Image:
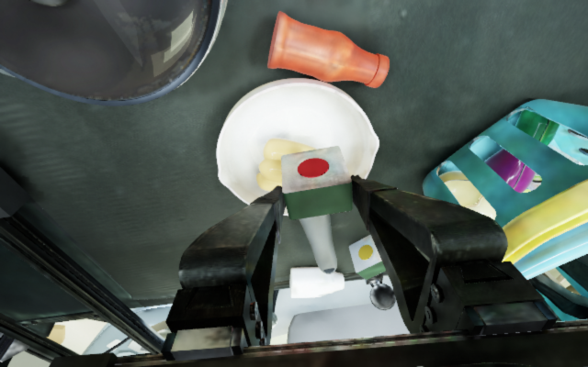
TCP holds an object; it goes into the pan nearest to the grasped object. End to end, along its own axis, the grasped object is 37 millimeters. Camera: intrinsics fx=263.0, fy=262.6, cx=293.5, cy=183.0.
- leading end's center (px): (311, 163)
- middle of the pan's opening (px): (297, 161)
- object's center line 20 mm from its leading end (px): (315, 183)
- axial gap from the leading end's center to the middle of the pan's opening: 22.5 mm
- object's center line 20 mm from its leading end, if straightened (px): (315, 183)
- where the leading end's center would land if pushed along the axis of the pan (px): (308, 145)
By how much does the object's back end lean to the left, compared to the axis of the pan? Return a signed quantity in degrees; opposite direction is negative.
1
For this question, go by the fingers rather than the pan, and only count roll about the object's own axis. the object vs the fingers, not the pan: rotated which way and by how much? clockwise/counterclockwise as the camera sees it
counterclockwise, 4°
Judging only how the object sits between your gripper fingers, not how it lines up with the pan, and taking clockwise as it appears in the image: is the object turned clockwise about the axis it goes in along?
No
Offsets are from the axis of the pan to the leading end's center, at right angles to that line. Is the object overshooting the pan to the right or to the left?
right
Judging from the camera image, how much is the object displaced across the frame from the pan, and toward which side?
9.9 mm toward the right
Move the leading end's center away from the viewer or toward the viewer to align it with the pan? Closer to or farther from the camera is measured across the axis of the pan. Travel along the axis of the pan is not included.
away
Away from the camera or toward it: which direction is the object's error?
Toward the camera.
